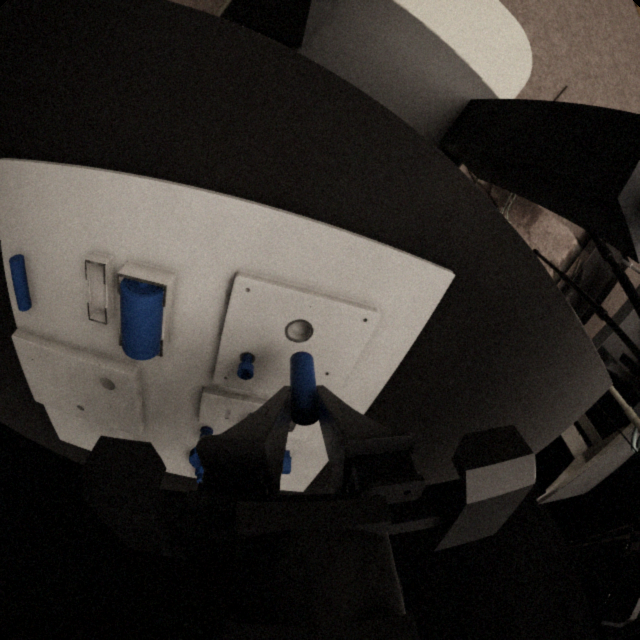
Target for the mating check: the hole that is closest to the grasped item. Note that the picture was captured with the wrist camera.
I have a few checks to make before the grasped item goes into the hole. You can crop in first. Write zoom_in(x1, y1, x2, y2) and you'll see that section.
zoom_in(230, 300, 380, 450)
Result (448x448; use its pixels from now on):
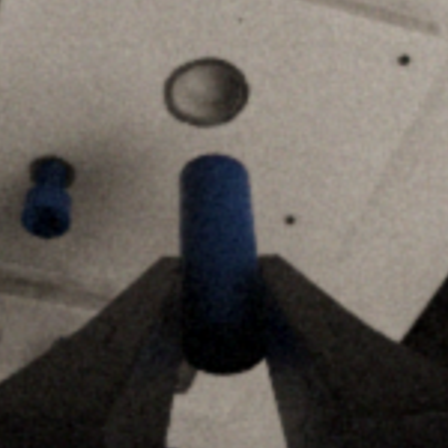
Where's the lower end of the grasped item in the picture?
(214, 179)
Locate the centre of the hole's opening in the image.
(206, 93)
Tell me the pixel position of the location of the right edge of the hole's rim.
(240, 90)
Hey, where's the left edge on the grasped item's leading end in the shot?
(178, 181)
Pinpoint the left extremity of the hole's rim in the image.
(172, 96)
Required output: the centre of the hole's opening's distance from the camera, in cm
23.3 cm
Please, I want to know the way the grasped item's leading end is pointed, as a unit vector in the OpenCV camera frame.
[-0.08, -0.55, 0.83]
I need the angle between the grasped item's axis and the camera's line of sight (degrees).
41
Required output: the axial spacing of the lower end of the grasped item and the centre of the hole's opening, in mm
32
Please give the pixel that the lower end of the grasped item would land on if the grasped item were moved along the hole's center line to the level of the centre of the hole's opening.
(206, 92)
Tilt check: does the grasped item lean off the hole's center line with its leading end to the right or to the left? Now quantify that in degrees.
1° right
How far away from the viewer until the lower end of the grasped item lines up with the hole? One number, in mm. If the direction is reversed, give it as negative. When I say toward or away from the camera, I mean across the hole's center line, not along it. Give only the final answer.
0
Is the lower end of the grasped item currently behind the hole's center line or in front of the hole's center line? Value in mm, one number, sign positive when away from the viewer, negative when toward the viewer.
0
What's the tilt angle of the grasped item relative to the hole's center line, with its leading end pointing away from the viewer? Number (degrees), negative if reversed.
2
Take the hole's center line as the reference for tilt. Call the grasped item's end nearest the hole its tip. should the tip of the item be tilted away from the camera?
no
